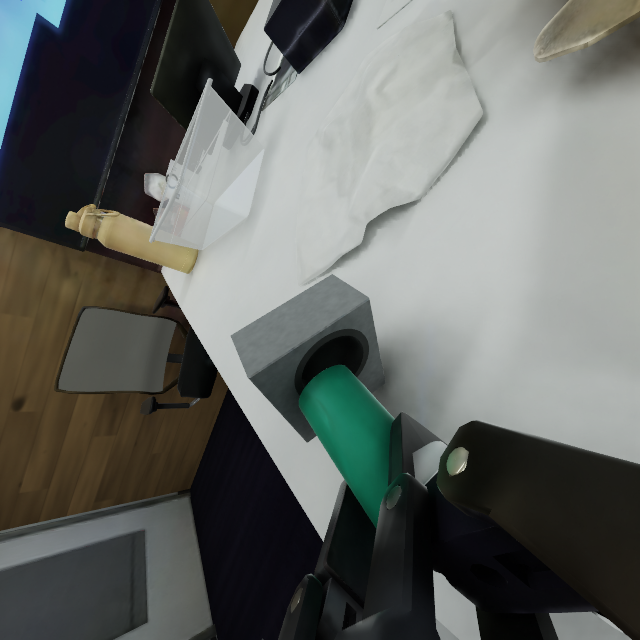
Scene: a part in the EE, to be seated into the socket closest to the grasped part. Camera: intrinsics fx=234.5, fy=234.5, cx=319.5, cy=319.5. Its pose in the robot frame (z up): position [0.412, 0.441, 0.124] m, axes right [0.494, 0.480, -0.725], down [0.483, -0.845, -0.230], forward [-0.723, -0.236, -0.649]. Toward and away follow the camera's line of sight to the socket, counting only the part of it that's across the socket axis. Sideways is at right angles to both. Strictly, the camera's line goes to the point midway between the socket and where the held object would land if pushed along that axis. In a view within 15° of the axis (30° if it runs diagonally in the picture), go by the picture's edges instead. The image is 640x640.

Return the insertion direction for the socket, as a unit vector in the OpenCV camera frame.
[-0.49, -0.48, 0.72]
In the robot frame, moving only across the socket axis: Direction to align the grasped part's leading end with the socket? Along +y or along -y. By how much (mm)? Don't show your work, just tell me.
11.0 mm +y
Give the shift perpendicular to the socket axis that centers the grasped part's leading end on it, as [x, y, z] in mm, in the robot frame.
[0.0, 11.0, -1.2]
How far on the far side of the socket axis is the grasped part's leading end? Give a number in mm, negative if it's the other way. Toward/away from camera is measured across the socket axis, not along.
+4.4
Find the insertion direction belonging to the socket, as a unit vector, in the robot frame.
[-1.00, 0.00, 0.00]
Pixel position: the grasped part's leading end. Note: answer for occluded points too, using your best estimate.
(324, 387)
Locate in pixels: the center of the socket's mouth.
(334, 367)
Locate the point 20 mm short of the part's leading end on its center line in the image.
(349, 420)
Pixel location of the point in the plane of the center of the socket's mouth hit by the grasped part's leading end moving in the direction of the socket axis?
(322, 384)
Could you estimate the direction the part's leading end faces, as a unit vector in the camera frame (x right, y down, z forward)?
[-0.55, -0.55, 0.62]
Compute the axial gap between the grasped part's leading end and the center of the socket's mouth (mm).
2.3
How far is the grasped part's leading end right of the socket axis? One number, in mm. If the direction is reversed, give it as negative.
-10.1
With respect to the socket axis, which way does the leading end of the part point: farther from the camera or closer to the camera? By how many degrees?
8° closer
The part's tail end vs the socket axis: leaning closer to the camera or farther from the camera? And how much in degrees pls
8° farther
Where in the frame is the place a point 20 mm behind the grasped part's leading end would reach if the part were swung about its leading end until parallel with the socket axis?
(347, 419)
